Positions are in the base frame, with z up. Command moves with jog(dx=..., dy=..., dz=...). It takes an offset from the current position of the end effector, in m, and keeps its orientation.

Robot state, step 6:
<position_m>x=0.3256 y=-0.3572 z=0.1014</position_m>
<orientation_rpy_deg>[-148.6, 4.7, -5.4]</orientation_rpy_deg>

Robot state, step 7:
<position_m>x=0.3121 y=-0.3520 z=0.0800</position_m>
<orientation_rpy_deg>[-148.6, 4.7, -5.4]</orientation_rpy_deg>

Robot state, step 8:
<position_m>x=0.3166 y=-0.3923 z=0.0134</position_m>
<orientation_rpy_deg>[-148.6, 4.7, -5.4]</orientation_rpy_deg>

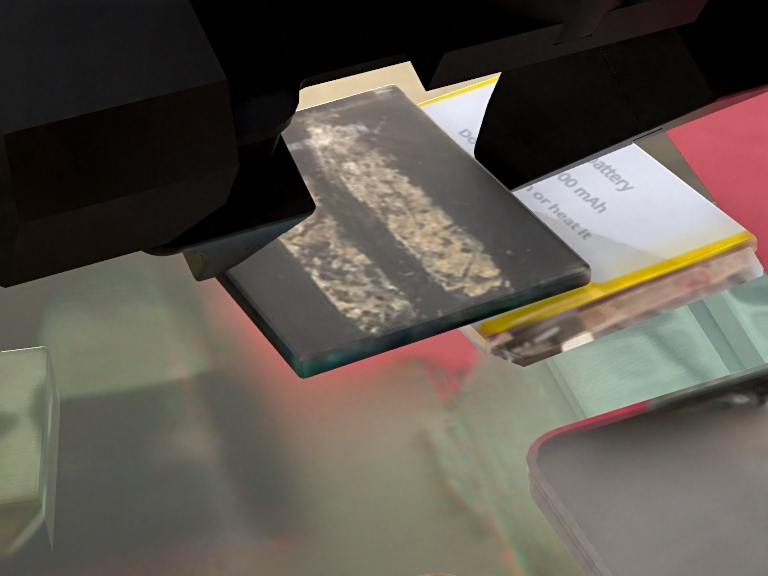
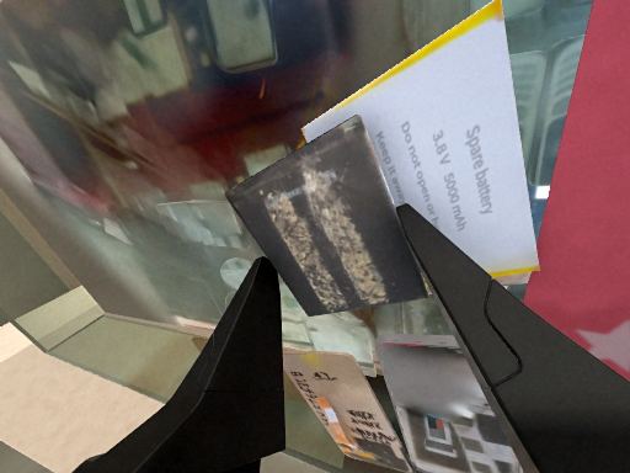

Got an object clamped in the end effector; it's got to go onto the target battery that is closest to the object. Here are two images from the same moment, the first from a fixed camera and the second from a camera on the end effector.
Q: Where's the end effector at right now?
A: x=0.3166 y=-0.3923 z=0.0134
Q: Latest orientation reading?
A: [-148.6, 4.7, -5.4]
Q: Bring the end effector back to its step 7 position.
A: jog(dx=-0.0045, dy=0.0403, dz=0.0666)
